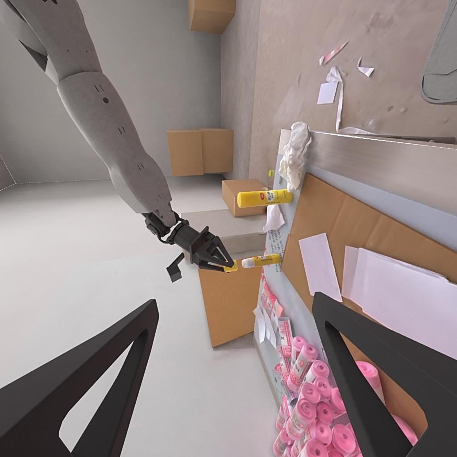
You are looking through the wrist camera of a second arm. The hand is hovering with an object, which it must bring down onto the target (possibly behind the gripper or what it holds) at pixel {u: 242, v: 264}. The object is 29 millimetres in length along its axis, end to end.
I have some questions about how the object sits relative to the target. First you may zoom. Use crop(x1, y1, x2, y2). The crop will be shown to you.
crop(170, 230, 270, 330)
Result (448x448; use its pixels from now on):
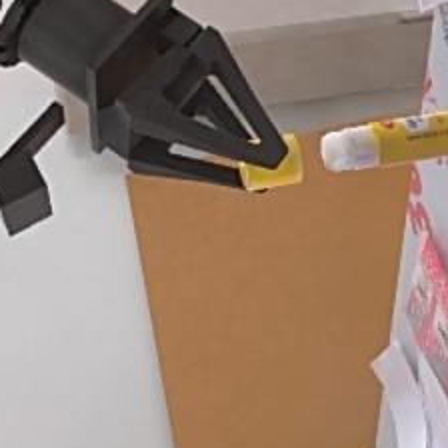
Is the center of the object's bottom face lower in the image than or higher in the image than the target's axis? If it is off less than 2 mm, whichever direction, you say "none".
none
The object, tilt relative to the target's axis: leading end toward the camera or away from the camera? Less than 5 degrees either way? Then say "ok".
ok
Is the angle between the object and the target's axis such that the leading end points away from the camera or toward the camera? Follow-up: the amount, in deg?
0 degrees
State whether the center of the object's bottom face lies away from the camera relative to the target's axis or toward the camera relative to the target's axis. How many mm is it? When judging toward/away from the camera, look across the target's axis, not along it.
Can't tell exactly from this view: somewhere between 13.0 mm toward and 4.0 mm away. A closer look or another angle would help.
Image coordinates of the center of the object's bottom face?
(295, 157)
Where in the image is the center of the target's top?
(324, 153)
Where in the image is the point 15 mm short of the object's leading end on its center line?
(268, 162)
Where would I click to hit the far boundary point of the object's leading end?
(290, 158)
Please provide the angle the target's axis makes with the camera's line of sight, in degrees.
74
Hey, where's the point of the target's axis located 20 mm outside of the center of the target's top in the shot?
(289, 159)
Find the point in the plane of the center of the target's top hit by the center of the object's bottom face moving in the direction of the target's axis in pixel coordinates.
(325, 153)
